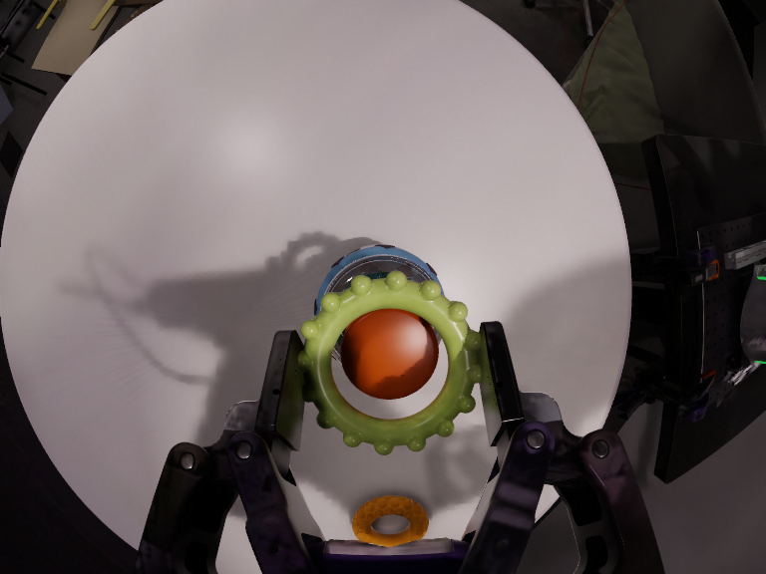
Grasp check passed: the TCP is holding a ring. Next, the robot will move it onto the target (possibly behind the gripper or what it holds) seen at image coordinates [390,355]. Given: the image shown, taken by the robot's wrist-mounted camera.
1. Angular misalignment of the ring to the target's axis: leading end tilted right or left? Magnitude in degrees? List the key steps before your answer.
Leading end at [390, 361]
10 mm back along its center line: [389, 368]
If it were straight, that would be at [391, 369]
The difference has a component of 1.6 px left
At about 2.88 px/mm, that's 1.6 / 2.88 = 0.6 mm
Its back end leans asin(0.6 / 10) = 3° that way, so its leading end points right
=> right, 3°

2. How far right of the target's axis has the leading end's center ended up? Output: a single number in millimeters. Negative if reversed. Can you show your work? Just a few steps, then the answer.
Leading end at [390, 361], target at [390, 355]
Gap along the axis ≈ 8.0 mm
Pushed straight on, it lands at [389, 355]
Its miss has a component of 1.1 px left
Scale that way ≈ 2.52 px/mm
Offset = 1.1 / 2.52 = 0.4 mm
=> -0.4

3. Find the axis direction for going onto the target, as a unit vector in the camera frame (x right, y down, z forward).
[-0.03, -0.07, 1.00]

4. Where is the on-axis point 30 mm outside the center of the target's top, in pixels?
[395, 380]

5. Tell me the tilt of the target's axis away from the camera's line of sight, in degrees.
16°

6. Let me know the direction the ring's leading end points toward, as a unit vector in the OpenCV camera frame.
[0.03, -0.04, 1.00]

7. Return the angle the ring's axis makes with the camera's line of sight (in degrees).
15°
